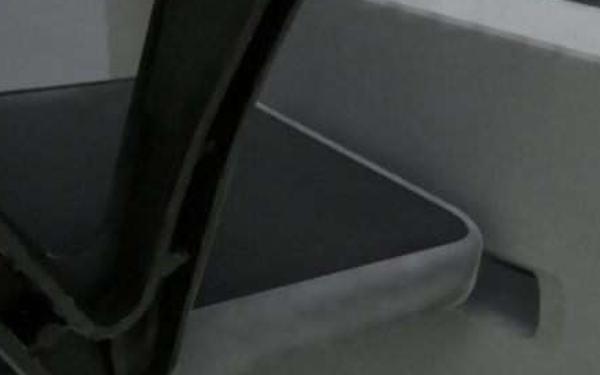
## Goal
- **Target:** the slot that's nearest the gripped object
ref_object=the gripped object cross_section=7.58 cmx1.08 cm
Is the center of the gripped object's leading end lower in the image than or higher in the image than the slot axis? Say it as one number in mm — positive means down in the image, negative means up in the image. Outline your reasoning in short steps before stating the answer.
Leading end at (338, 172), slot at (362, 235)
Gap along the axis ≈ 1.6 mm
Pushed straight in, it lands at (345, 169)
Its miss has a component of 67.8 px up in the image
Scale that way ≈ 6.07 px/mm
Offset = 67.8 / 6.07 = 11.2 mm
=> -11.2
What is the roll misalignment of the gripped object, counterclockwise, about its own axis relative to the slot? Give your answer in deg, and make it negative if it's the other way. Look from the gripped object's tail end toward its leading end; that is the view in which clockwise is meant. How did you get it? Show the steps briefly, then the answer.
Across its leading end, its midline runs from (333, 200) to (343, 143)
Matched to the slot, that would run from (335, 201) to (341, 142)
So it's rolled about 7° clockwise
=> -7
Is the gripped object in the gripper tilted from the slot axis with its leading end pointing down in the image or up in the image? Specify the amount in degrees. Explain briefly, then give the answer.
Leading end at (338, 172)
50 mm back along its center line: (80, 221)
If it were straight, that would be at (77, 259)
The difference has a component of 34.3 px up in the image
At about 7.13 px/mm, that's 34.3 / 7.13 = 4.8 mm
Its tail end leans asin(4.8 / 50) = 6° that way, so its leading end points down in the image
=> 6° down
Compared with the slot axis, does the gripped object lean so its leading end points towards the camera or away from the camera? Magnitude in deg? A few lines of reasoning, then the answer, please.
If it were straight, the gripped object would be seen about 51° from end-on
It's seen about 47° from end-on
Its tail end leans 51 - 47 = 4° towards the camera, so its leading end points away from the camera
=> 4° away
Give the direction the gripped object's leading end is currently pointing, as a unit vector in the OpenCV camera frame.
[0.67, -0.12, 0.74]
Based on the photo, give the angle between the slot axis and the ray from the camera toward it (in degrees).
51
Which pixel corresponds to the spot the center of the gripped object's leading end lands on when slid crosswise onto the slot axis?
(355, 238)
